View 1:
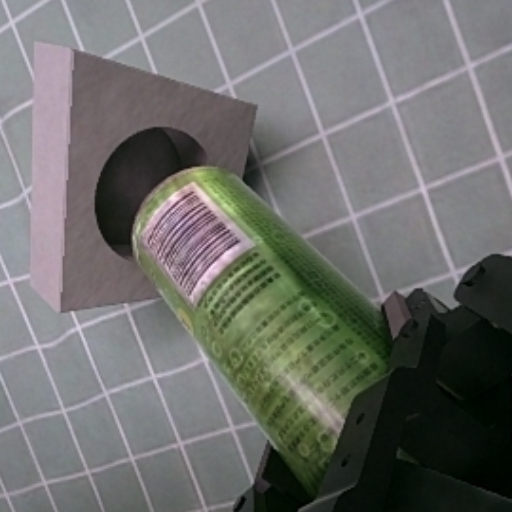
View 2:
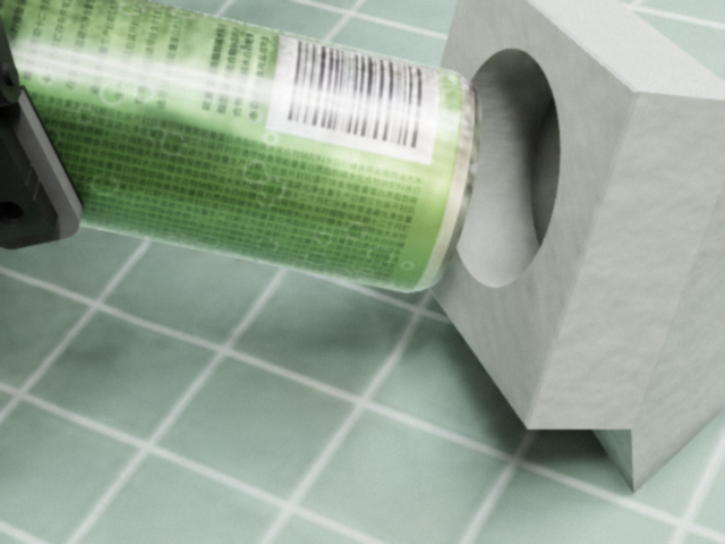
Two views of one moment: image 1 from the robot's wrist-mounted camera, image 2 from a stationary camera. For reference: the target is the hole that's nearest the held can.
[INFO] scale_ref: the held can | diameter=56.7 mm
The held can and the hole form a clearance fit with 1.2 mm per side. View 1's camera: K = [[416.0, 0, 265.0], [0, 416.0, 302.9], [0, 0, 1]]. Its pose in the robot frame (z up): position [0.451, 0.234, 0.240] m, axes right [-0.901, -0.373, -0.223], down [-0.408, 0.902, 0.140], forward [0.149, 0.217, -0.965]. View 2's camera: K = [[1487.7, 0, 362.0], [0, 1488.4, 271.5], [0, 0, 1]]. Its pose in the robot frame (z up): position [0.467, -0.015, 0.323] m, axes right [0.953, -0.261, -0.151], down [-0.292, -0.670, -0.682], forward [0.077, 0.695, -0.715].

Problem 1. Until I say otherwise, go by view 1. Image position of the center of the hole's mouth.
(161, 200)
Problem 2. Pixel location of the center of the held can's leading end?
(187, 220)
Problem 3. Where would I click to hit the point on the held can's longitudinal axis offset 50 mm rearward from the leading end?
(254, 294)
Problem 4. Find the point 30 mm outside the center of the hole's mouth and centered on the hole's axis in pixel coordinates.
(205, 222)
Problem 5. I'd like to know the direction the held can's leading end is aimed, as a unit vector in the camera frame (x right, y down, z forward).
[-0.60, -0.66, 0.45]
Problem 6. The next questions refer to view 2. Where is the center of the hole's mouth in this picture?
(499, 168)
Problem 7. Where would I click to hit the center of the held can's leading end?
(451, 187)
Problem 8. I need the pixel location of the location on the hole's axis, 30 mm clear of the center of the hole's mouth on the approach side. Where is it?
(388, 159)
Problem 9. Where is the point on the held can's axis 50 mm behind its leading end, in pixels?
(257, 144)
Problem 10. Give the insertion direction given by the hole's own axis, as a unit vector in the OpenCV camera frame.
[0.92, 0.04, 0.39]
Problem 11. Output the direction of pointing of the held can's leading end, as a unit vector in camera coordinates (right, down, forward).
[0.97, 0.20, 0.16]
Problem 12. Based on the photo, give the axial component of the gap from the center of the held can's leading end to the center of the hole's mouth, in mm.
8 mm
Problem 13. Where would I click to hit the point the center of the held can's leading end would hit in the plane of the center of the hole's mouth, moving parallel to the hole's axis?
(481, 189)
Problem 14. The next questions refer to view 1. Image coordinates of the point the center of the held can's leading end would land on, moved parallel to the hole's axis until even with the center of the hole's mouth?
(176, 214)
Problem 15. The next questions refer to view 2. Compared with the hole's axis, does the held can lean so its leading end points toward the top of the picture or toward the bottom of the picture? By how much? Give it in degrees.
Down, 8 deg
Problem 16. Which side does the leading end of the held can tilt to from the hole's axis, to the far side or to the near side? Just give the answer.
Near side
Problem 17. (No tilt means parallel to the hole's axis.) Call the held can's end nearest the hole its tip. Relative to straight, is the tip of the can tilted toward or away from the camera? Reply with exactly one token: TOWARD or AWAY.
TOWARD
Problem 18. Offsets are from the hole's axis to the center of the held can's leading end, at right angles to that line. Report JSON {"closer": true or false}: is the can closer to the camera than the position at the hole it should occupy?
{"closer": false}
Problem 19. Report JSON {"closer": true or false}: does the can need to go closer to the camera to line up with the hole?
{"closer": true}
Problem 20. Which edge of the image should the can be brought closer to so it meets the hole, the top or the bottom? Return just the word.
top
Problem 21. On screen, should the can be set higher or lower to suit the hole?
higher
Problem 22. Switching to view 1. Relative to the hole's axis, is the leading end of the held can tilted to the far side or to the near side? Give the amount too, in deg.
Near side, 4 deg
